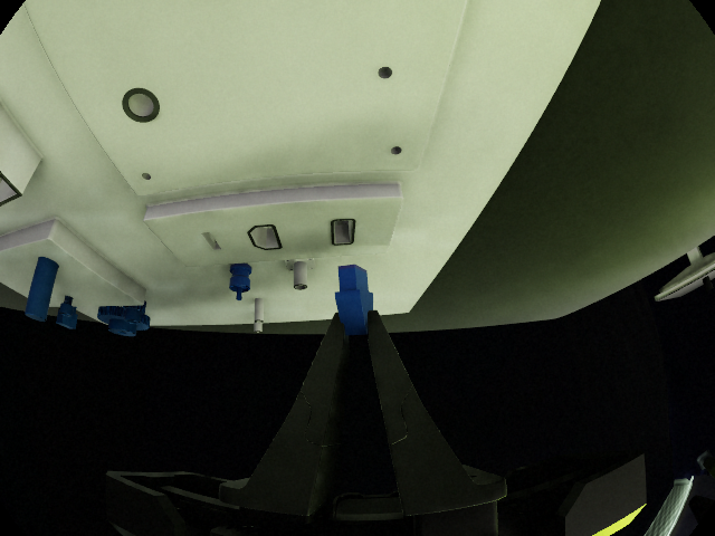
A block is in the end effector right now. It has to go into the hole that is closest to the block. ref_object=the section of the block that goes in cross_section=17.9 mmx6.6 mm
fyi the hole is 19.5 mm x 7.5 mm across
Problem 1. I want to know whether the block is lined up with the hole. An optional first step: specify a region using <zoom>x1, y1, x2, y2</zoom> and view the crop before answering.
<zoom>240, 180, 450, 390</zoom>
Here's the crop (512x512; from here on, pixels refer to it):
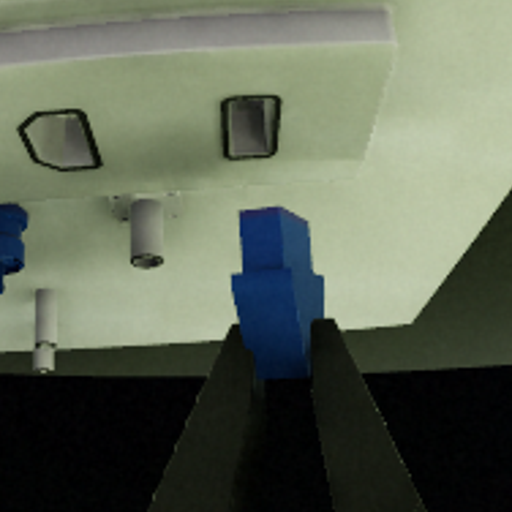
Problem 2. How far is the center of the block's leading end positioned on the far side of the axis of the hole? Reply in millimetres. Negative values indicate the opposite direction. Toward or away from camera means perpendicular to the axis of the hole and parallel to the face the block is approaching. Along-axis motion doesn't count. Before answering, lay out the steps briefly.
Leading end at (275, 216), hole at (250, 129)
Gap along the axis ≈ 24.2 mm
Pushed straight in, it lands at (263, 92)
Its miss has a component of 35.4 px toward the camera
Scale that way ≈ 2.94 px/mm
Offset = 35.4 / 2.94 = 12.0 mm
Answer: -12.0
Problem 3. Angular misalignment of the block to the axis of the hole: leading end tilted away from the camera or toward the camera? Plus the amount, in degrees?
Toward, 15°
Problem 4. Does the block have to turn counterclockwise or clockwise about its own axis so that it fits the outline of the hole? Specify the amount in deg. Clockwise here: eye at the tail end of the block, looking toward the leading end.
Clockwise, 21°
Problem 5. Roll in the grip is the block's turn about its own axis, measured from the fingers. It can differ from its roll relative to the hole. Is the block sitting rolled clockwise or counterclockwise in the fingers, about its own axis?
Counterclockwise
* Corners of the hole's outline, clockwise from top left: (230, 102), (272, 99), (268, 153), (231, 155)
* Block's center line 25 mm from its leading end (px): (288, 371)
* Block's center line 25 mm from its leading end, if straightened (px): (291, 367)
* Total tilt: 15°
